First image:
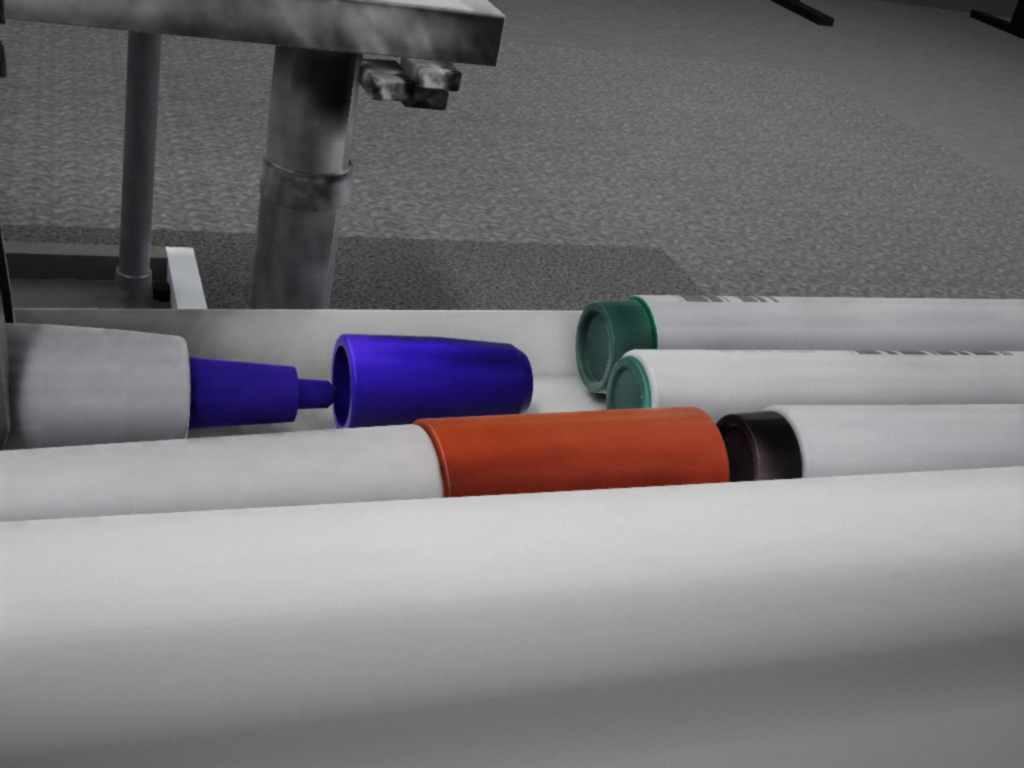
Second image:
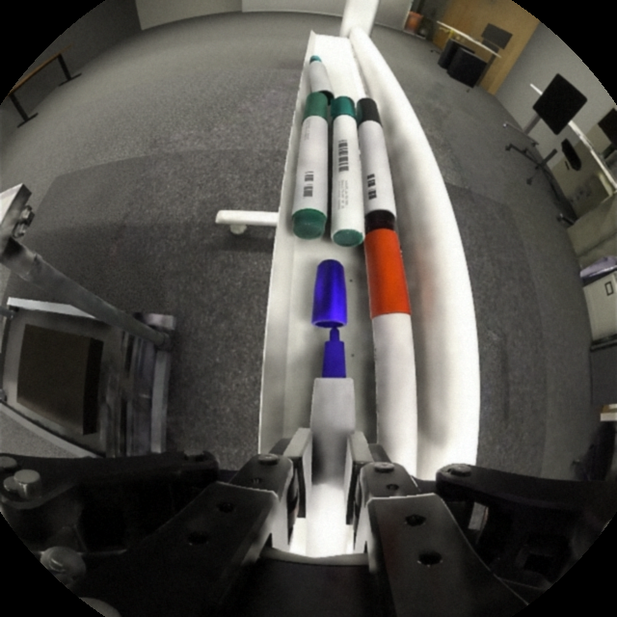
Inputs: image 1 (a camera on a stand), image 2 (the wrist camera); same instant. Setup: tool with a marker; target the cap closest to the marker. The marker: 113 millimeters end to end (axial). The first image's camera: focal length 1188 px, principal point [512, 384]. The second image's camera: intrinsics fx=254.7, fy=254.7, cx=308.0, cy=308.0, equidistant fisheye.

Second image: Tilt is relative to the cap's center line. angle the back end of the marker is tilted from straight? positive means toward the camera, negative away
+2°
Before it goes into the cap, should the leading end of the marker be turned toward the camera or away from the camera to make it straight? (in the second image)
toward
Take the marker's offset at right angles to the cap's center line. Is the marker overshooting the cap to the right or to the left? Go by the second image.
right
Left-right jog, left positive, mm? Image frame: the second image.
2.3 mm
